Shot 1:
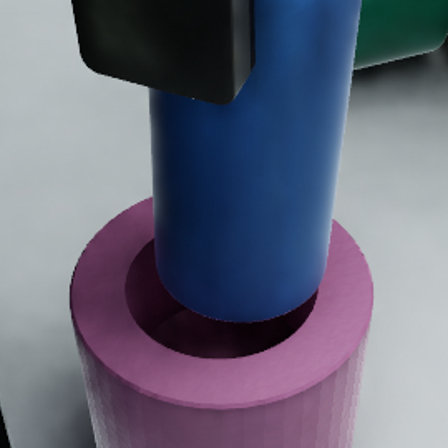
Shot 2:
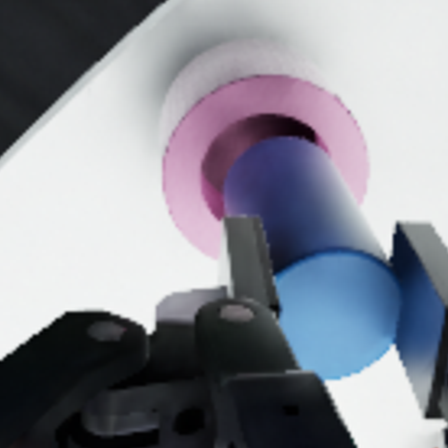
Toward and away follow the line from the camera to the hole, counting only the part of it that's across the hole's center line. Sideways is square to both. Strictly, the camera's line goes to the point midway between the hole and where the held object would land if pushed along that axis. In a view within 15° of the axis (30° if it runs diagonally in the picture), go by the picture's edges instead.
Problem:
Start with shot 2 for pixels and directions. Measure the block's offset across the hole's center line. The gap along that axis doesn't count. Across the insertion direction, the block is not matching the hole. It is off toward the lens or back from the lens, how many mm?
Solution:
Back from the lens, 3.3 mm.

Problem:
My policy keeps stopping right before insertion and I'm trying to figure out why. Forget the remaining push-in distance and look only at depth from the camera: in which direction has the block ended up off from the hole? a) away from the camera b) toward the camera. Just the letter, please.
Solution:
a

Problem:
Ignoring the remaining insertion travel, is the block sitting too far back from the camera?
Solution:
Yes.

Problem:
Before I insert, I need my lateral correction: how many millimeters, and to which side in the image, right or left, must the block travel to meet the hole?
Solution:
2.3 mm, left

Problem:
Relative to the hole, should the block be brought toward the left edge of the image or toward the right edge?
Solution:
It should be brought toward the left edge.
